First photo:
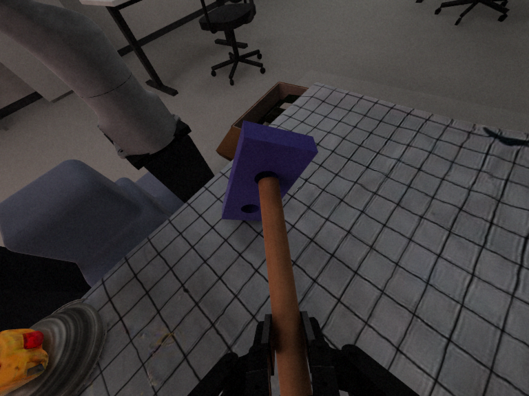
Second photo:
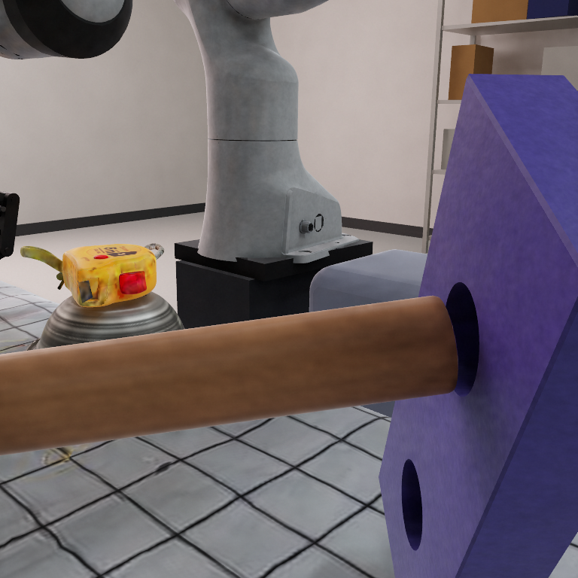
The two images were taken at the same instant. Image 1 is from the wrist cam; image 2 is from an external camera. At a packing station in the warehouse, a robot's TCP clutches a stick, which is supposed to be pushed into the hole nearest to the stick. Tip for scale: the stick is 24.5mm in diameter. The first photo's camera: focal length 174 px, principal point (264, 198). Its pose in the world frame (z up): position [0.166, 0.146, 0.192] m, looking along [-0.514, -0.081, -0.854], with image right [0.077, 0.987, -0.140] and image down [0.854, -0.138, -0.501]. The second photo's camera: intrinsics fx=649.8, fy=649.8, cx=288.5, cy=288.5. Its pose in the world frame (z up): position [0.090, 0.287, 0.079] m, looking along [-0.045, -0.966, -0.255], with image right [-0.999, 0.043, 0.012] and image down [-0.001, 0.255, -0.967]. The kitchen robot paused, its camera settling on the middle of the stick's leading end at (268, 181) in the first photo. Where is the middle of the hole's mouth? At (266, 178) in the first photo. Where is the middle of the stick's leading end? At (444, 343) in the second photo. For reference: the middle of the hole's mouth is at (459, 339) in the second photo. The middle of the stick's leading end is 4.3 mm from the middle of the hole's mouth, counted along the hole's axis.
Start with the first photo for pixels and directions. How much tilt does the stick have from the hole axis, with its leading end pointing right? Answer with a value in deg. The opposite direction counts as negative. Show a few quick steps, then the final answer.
Leading end at (268, 181)
50 mm back along its center line: (273, 222)
If it were straight, that would be at (273, 220)
The difference has a component of 0.5 px right
At about 0.95 px/mm, that's 0.5 / 0.95 = 0.5 mm
Its rear end leans asin(0.5 / 50) = 1° that way, so its leading end points left
Answer: -1

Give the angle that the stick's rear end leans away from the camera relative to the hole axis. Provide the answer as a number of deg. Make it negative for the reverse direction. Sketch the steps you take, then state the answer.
If it were straight, the stick would be seen about 54° from end-on
It's seen about 62° from end-on
Its rear end leans 62 - 54 = 8° away from the camera, so its leading end points toward the camera
Answer: +8

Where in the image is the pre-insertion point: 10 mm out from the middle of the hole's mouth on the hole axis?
(267, 185)

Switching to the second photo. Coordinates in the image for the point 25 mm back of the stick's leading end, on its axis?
(345, 357)

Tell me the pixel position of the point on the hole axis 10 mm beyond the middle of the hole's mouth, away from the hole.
(420, 339)

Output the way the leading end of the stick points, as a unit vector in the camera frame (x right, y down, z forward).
[0.99, -0.13, 0.02]

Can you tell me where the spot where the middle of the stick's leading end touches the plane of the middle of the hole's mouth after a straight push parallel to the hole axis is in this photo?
(461, 343)

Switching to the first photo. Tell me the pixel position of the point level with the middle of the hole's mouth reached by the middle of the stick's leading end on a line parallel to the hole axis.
(268, 178)

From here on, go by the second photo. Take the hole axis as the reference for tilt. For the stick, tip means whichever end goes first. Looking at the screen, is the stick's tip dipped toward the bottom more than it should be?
No

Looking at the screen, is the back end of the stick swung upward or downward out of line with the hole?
downward
